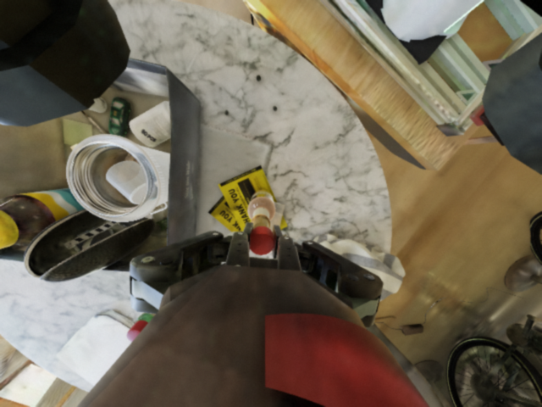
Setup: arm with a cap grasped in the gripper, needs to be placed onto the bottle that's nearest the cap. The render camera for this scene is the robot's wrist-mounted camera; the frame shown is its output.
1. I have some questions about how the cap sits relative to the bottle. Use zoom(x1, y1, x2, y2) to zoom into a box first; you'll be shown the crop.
zoom(220, 180, 320, 280)
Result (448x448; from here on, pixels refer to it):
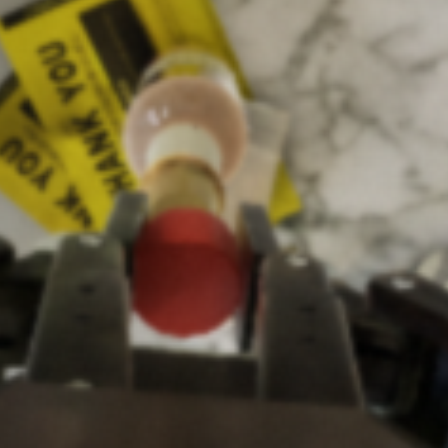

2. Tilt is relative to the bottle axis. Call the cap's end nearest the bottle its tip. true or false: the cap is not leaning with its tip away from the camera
true

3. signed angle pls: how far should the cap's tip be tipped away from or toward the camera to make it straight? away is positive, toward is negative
+8°

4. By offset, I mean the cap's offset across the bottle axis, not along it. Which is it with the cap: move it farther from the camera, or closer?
Move it farther from the camera, 7.1 mm.

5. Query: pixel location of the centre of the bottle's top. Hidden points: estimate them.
(179, 222)

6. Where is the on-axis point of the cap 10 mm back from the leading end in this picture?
(185, 278)

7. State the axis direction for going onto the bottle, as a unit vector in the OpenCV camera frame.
[-0.04, -0.23, 0.97]

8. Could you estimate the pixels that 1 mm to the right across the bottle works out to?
3.6

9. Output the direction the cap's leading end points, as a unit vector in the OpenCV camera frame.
[-0.03, -0.35, 0.93]

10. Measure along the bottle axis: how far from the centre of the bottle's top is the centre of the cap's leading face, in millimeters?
Hard to tell at this size: roughly 26 to 48 mm. A closer look would settle it.

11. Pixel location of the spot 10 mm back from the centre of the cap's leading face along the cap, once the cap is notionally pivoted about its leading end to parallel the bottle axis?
(185, 273)

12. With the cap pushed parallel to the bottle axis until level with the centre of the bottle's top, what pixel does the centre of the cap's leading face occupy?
(188, 198)

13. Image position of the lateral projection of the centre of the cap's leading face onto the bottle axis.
(176, 281)
